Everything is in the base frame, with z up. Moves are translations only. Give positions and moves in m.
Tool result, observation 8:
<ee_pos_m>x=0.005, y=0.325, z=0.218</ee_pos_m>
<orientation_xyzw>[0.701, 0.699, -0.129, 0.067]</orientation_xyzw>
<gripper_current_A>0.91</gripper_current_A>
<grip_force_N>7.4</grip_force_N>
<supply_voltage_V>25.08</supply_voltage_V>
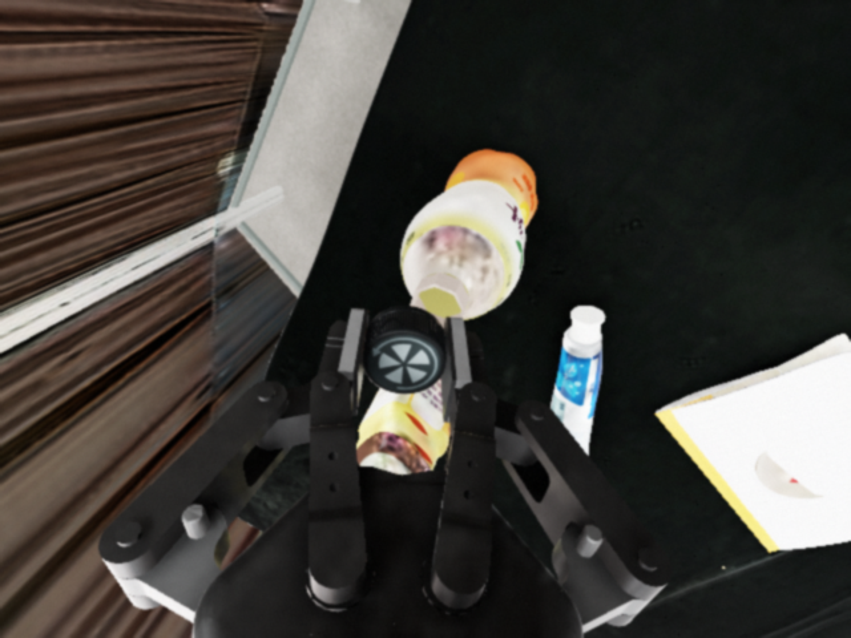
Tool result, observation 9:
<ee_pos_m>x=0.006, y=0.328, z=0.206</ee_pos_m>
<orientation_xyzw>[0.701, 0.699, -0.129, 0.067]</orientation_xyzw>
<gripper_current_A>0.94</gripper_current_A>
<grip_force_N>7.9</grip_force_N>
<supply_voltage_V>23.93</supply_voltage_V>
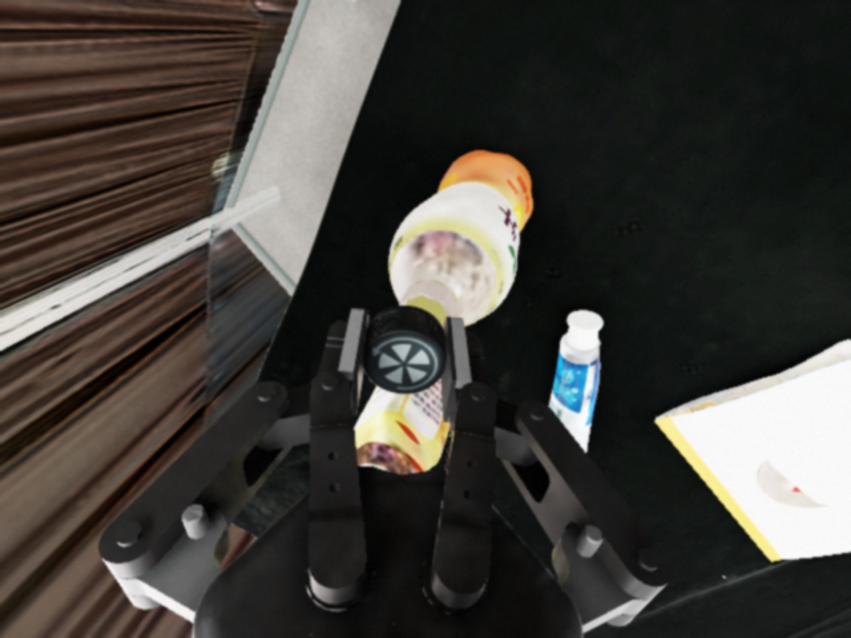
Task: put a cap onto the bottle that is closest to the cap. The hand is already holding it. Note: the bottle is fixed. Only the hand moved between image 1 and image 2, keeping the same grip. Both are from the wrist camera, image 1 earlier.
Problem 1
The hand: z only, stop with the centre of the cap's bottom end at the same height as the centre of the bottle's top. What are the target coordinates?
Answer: x=0.006, y=0.328, z=0.189
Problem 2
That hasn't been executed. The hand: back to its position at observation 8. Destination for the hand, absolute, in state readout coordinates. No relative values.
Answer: x=0.005, y=0.325, z=0.218
